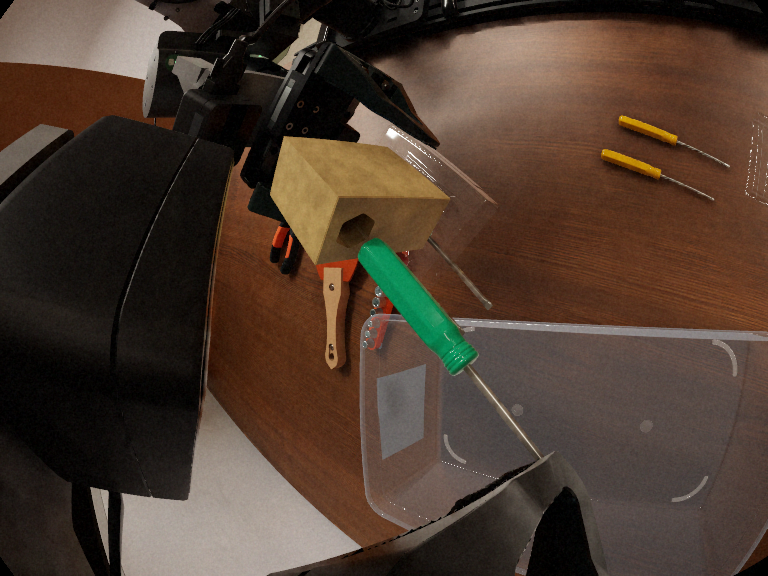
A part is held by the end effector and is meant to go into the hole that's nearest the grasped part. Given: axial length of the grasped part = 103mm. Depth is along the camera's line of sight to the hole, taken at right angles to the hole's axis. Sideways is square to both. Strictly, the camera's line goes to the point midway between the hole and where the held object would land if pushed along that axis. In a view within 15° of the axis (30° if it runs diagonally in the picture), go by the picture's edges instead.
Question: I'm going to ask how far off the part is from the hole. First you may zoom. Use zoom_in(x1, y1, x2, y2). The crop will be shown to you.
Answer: zoom_in(290, 180, 470, 360)
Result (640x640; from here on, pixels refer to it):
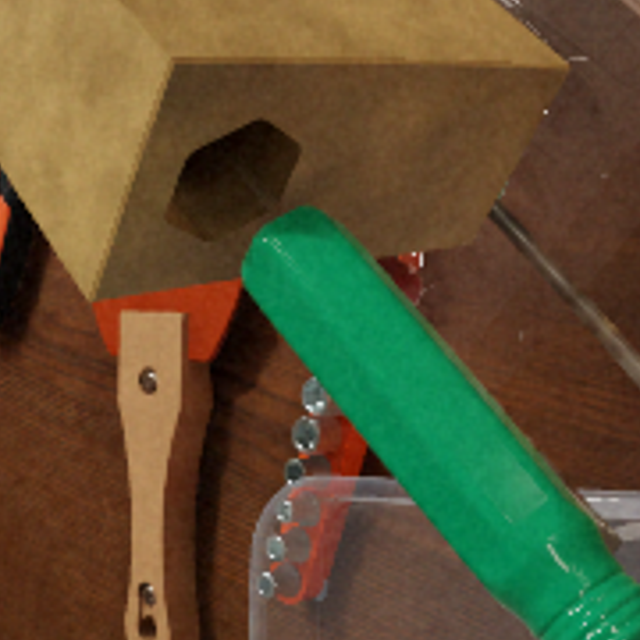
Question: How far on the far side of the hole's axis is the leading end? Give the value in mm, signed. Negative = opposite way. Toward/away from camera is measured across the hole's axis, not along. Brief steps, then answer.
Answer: Leading end at (280, 238), hole at (234, 182)
Gap along the axis ≈ 7.6 mm
Pushed straight in, it lands at (240, 191)
Its miss has a component of 10.6 px to the far side
Scale that way ≈ 5.95 px/mm
Offset = 10.6 / 5.95 = 1.8 mm
Answer: 1.8
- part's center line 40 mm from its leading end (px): (535, 549)
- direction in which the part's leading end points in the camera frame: [-0.56, -0.71, 0.44]
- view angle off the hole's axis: 52 degrees
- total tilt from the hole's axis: 1 degree
